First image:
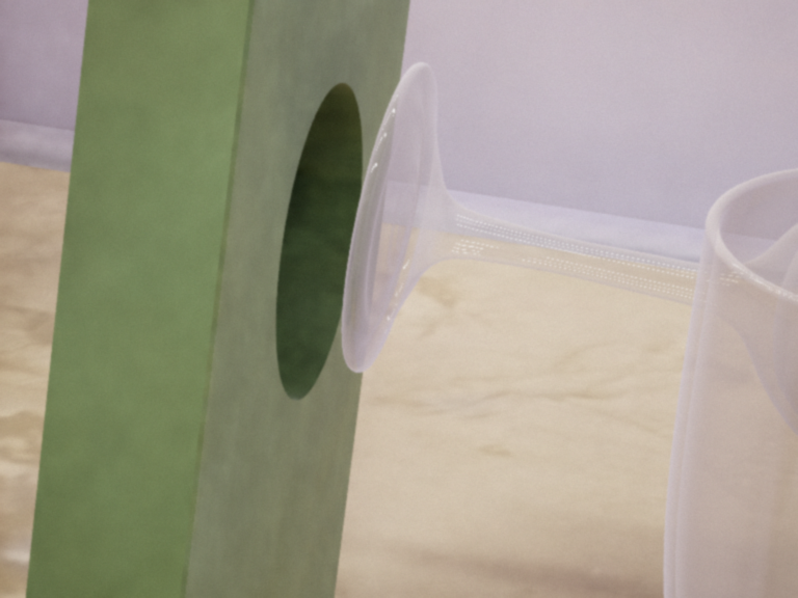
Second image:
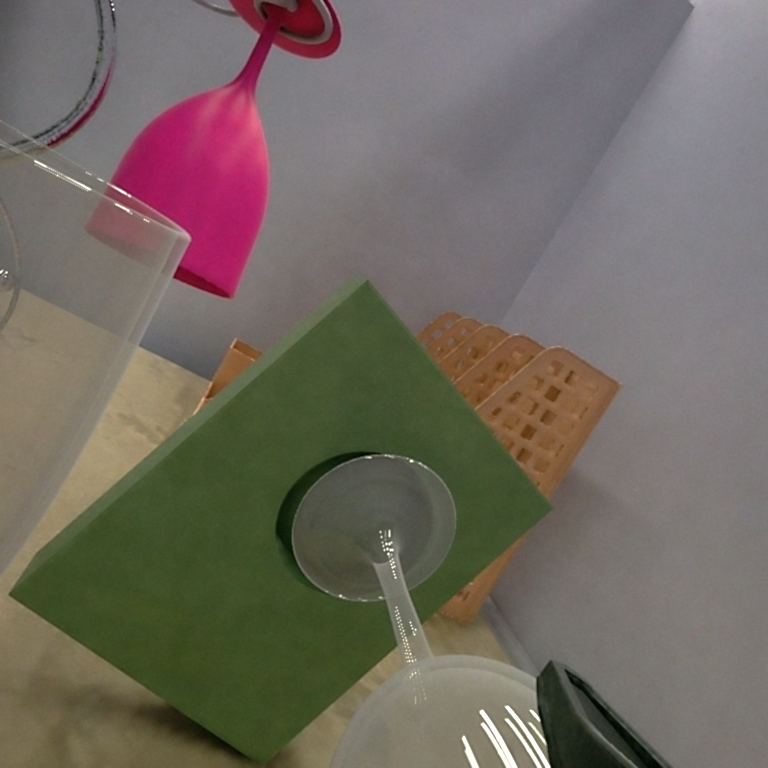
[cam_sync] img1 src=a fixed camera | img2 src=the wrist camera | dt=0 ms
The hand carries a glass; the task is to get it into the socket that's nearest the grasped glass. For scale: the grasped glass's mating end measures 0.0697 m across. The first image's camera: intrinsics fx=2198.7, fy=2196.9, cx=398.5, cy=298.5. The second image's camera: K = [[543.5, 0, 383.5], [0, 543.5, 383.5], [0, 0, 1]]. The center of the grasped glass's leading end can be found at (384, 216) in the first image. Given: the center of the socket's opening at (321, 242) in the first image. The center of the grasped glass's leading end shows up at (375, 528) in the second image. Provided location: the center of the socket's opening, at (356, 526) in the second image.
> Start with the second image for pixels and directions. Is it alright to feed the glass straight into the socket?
No. Swing the glass's back end 3° to the right and 2° toward the viewer, pivoting on its leading end. Move the glass 7 mm to the left and 4 mm away from the viewer. Then slide it straight in.
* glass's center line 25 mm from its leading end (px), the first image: (494, 240)
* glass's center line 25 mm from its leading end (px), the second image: (387, 565)
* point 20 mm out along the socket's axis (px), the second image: (365, 550)
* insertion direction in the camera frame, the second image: [-0.23, -0.25, 0.94]
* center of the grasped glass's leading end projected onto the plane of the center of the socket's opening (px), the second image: (368, 513)
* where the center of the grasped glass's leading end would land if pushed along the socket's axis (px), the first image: (325, 207)
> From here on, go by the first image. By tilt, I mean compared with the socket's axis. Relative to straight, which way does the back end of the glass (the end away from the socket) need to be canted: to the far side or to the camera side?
Camera side
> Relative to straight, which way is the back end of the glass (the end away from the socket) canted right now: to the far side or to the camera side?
Far side
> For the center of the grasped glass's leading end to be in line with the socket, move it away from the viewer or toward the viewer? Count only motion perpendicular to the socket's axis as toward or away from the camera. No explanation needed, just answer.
away
